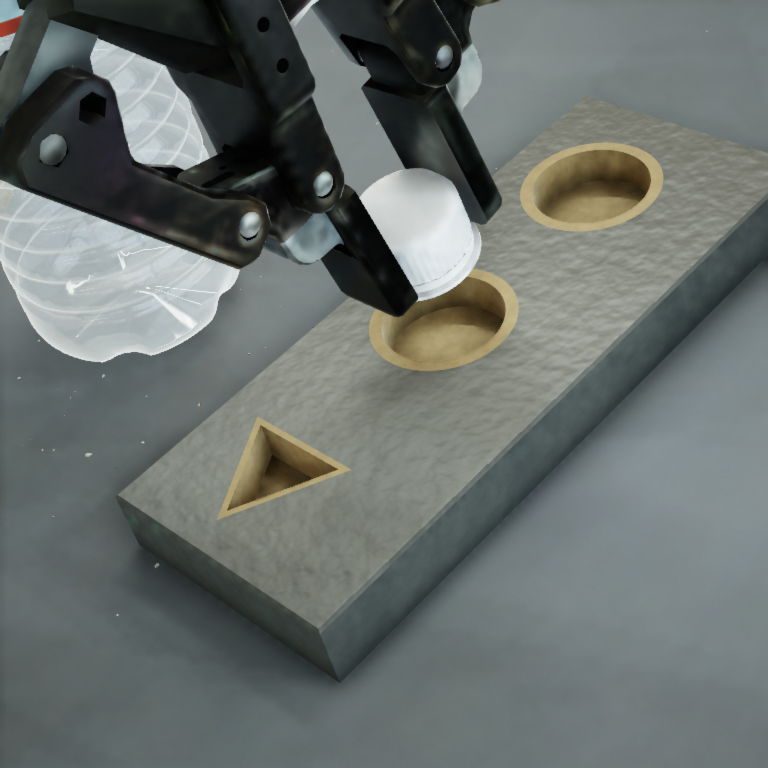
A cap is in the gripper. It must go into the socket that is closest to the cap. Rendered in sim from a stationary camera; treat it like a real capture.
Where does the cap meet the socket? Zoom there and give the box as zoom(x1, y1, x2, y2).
zoom(310, 180, 570, 440)
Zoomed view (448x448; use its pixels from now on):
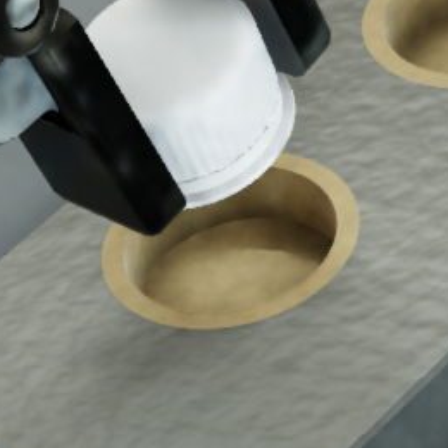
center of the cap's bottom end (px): [197, 130]
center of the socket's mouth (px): [229, 237]
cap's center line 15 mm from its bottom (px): [162, 56]
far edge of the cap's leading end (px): [176, 60]
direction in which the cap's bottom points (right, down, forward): [0.32, 0.57, 0.76]
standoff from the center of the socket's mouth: 18 mm
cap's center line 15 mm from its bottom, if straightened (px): [173, 41]
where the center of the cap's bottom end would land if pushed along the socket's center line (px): [223, 231]

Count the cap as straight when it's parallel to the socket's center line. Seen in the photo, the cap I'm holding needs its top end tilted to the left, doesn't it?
No

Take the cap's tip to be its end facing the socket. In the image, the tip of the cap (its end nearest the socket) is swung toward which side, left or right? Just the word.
right

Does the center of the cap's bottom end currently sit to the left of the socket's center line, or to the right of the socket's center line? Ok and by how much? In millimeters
left, 1 mm

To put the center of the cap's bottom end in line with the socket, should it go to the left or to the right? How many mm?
right, 1 mm

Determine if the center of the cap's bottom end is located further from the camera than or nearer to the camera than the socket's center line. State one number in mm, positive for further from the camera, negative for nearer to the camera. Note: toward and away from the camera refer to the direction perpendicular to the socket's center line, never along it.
1

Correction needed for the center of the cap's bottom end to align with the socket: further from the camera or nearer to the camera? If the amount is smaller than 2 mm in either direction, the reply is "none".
none

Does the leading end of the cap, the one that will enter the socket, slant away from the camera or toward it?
away
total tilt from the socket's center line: 11 degrees
